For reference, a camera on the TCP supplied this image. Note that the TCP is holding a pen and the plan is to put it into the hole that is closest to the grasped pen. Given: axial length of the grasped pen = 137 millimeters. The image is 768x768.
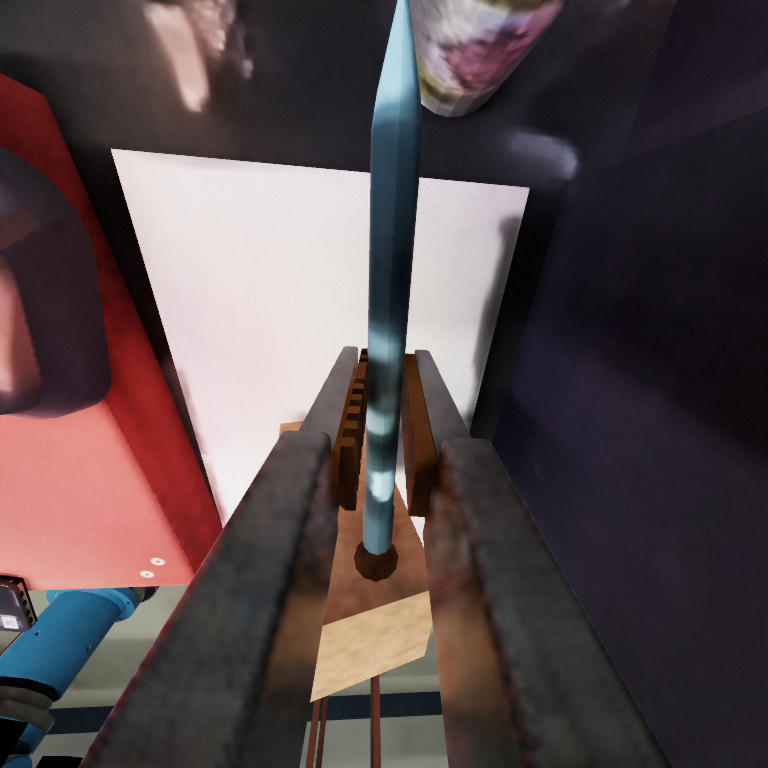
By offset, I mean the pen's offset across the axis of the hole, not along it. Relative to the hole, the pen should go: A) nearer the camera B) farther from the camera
A

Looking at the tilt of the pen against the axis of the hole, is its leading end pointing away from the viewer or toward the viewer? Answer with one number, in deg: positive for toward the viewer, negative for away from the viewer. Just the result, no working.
1
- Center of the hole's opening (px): (376, 556)
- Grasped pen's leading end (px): (377, 542)
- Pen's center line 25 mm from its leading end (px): (379, 495)
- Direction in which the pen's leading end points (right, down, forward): [-0.04, 0.91, 0.42]
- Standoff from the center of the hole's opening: 2 mm
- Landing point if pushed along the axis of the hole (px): (377, 545)
